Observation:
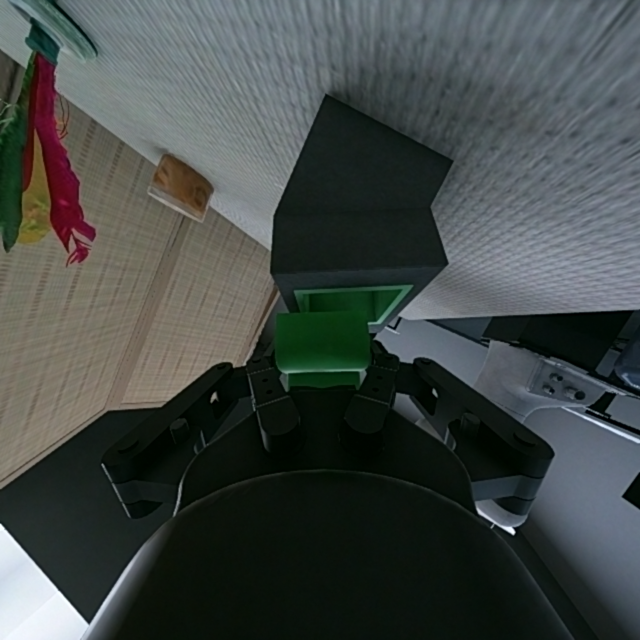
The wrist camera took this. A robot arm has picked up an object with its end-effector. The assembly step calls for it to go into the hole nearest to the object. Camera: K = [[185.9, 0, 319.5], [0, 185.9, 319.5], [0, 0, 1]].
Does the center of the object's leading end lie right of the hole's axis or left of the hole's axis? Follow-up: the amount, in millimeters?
21.2 mm left
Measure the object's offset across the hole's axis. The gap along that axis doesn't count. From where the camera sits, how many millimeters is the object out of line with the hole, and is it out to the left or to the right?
21.2 mm, to the left
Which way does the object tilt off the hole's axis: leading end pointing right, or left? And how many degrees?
1 deg right
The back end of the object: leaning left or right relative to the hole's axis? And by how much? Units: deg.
1 deg left
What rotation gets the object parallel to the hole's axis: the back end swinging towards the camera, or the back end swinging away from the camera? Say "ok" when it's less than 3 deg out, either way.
ok
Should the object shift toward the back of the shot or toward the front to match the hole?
Toward the front
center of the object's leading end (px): [321, 326]
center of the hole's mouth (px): [346, 310]
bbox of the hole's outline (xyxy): [301, 289, 403, 325]
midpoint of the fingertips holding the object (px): [322, 346]
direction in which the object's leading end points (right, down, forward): [-0.02, -0.94, 0.35]
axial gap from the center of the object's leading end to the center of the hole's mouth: 8.2 mm
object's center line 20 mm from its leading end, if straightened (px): [322, 349]
